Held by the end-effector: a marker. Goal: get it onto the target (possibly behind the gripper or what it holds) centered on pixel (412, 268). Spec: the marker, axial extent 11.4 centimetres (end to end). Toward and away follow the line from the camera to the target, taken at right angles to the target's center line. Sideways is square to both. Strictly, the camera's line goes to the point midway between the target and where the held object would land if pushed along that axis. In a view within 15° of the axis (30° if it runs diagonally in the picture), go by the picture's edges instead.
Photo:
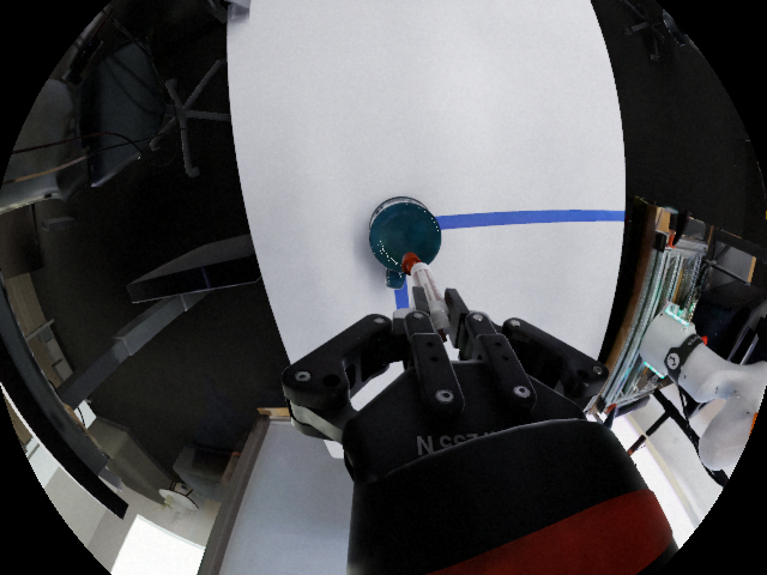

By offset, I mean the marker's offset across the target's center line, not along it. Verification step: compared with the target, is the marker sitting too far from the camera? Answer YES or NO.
YES
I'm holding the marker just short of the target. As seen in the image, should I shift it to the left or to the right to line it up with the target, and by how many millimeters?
To the left, 5.6 mm
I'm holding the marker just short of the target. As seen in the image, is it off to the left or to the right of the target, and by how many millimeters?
To the right, 5.6 mm
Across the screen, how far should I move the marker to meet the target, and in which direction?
5.6 mm to the left
